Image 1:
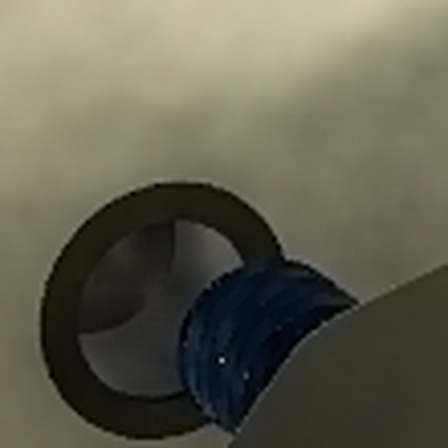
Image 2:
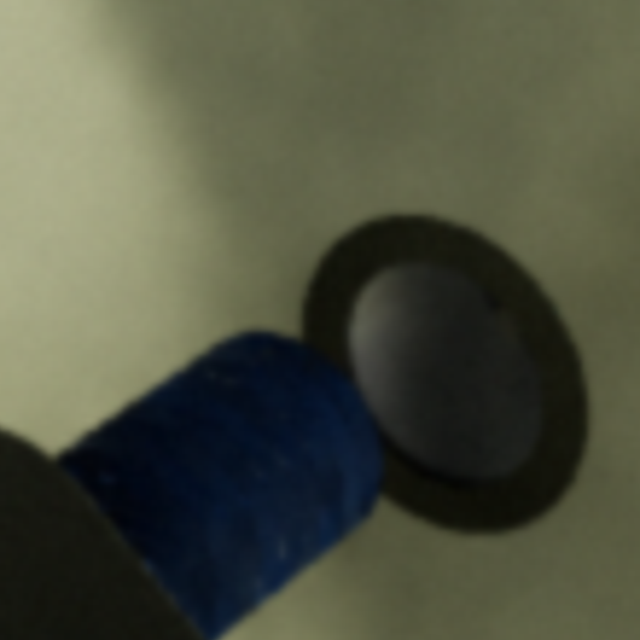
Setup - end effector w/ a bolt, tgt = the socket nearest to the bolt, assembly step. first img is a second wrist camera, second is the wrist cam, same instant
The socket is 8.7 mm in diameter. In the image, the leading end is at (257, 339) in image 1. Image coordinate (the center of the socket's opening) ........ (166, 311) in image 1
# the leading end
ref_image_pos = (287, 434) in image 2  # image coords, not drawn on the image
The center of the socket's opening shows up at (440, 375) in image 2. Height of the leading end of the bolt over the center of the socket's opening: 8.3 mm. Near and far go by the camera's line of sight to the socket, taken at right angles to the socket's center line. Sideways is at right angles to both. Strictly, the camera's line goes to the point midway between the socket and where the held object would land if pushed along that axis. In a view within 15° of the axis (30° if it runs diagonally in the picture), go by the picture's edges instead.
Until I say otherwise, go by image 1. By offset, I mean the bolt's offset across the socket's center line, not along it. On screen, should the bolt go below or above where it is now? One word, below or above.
below
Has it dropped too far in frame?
No
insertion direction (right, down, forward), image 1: [-0.37, -0.18, 0.91]
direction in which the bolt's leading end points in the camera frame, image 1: [-0.38, -0.19, 0.91]
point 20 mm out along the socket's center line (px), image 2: (127, 621)
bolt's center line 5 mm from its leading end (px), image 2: (208, 493)
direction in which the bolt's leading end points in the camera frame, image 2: [0.52, -0.18, 0.84]
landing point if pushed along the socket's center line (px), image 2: (408, 342)
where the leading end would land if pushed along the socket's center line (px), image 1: (190, 283)
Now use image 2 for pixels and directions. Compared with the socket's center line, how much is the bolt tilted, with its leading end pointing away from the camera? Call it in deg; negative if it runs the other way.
1
